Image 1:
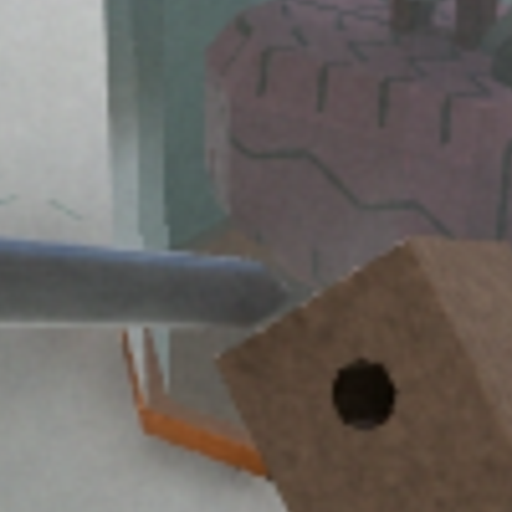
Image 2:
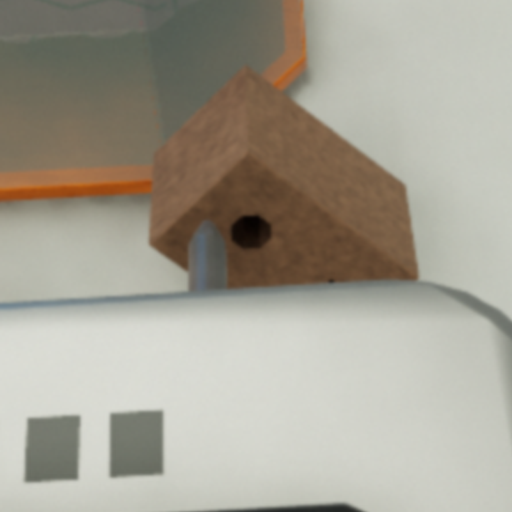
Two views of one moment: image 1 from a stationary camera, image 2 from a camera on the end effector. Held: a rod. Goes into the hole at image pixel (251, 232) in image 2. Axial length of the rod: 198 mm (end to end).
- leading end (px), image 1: (281, 295)
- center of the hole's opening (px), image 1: (363, 394)
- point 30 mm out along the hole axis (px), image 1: (198, 422)
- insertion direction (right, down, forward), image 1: [0.37, -0.03, 0.93]
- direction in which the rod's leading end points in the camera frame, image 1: [0.34, 0.00, 0.94]
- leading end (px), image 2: (207, 224)
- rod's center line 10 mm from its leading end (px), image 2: (207, 259)
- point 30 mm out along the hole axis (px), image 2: (253, 347)
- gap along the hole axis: 8.6 mm
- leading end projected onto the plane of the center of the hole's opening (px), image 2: (207, 194)
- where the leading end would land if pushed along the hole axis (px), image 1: (324, 294)
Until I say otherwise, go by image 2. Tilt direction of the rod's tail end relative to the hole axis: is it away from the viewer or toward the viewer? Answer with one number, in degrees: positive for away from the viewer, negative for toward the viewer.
-2
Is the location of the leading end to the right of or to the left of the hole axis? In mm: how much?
7.4 mm left
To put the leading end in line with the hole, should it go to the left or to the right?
right
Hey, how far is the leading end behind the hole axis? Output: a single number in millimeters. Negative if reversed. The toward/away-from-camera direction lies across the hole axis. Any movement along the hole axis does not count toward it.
-8.1
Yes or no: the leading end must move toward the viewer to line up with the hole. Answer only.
no
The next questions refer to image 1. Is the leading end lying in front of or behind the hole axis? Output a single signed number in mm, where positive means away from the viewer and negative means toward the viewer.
+3.4
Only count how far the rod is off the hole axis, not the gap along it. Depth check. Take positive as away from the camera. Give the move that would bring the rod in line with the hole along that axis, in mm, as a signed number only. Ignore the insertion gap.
-3.4
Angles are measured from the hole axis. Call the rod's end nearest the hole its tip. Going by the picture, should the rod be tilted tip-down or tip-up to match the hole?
tip-up
